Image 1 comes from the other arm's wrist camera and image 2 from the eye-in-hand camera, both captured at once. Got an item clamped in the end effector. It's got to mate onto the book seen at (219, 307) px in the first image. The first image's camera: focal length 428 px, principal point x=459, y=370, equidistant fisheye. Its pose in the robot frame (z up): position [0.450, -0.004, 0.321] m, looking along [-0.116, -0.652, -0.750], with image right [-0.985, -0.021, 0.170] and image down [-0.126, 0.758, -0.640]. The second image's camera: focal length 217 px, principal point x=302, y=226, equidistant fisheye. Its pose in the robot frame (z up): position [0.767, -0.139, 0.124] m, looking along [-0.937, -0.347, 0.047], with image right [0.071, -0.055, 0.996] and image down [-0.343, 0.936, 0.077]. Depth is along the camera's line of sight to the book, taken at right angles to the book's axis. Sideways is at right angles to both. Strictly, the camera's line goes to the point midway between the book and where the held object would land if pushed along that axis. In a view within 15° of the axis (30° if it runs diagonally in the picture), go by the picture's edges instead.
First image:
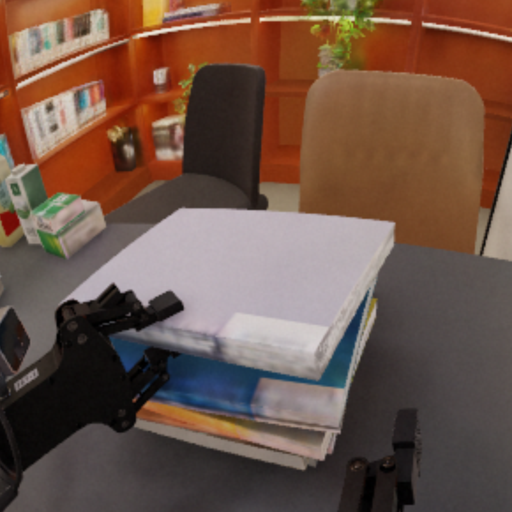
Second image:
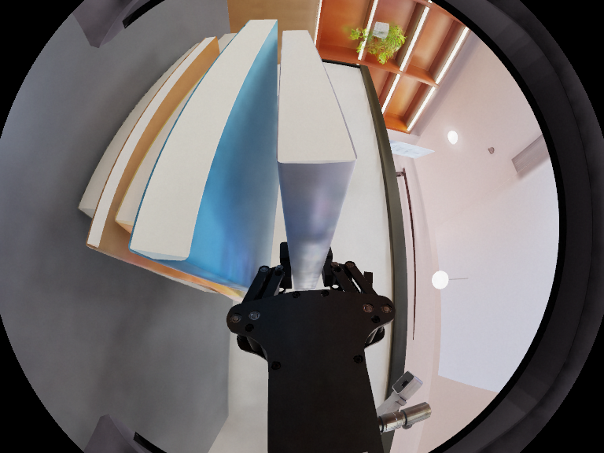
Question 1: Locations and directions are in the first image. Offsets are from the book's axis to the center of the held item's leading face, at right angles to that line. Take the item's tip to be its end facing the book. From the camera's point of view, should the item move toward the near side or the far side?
Toward the near side.
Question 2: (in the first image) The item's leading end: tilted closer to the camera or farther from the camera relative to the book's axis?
closer
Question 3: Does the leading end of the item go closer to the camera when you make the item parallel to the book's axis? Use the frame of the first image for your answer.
no
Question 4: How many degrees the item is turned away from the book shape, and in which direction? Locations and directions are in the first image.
7.2° clockwise
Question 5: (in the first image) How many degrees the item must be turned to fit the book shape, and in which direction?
7.2° counterclockwise
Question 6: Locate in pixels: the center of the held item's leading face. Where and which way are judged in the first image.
x=227, y=279
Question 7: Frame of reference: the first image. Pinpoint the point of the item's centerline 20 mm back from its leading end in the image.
x=222, y=257
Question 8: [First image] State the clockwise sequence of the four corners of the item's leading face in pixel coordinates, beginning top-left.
x=67, y=328, x=184, y=226, x=394, y=245, x=318, y=382
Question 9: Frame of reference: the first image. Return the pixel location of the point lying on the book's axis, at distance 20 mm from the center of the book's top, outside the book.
x=214, y=287
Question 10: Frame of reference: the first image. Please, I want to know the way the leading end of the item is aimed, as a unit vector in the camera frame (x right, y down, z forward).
[-0.11, 0.73, 0.68]
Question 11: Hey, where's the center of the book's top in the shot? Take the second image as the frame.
x=266, y=191
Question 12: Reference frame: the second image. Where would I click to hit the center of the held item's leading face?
x=288, y=182
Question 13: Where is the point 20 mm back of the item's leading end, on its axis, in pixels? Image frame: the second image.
x=310, y=181
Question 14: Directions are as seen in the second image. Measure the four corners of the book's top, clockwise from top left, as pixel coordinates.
x=277, y=18, x=279, y=181, x=268, y=295, x=187, y=261
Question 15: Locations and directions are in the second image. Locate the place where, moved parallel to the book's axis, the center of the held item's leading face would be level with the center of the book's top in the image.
x=269, y=181
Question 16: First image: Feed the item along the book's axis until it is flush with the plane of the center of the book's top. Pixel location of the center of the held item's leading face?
x=231, y=297
